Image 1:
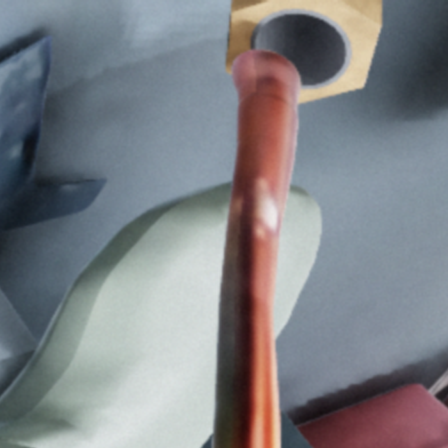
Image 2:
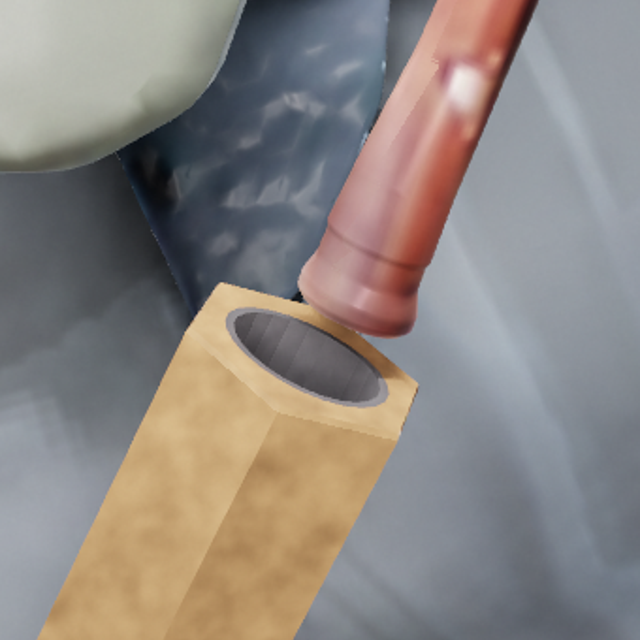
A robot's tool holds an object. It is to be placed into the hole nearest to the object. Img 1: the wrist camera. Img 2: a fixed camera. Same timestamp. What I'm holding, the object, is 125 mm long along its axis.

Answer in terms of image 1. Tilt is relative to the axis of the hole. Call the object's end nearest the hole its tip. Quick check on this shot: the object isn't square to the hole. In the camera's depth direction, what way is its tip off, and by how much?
Toward the camera, 4°
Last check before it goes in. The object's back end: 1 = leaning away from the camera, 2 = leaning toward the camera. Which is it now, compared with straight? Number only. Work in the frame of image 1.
1
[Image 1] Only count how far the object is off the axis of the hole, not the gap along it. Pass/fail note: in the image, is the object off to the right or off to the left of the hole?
Off to the left
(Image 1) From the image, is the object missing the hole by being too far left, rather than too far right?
Yes
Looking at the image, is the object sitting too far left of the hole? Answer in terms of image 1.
Yes
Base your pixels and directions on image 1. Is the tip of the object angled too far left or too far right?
Too far left
